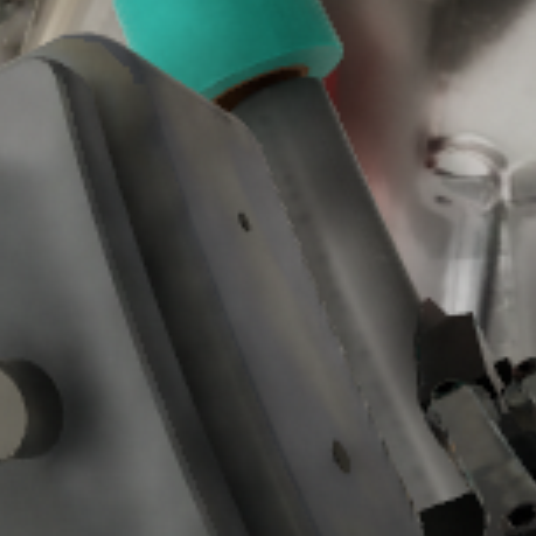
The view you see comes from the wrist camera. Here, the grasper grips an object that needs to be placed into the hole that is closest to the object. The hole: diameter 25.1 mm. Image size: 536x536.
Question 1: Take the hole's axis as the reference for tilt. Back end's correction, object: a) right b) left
a

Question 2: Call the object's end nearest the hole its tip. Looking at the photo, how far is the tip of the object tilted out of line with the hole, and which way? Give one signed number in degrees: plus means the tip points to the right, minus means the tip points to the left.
3°

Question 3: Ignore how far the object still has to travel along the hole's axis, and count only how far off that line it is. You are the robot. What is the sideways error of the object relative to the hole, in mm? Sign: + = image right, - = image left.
+4 mm

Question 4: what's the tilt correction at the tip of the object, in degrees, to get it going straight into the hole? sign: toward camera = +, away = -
+6°

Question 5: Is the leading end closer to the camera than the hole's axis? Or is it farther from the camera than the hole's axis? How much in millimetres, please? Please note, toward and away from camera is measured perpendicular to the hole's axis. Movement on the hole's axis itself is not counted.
Hard to tell from this view: somewhere between 5 mm closer and 10 mm farther. A closer look or another angle would help.
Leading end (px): (277, 101)
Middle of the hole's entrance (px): (254, 93)
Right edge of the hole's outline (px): (301, 72)
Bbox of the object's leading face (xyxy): [230, 76, 323, 124]
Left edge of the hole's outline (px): (207, 114)
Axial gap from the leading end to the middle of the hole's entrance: 4 mm
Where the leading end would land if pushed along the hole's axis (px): (270, 86)
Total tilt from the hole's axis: 7 degrees
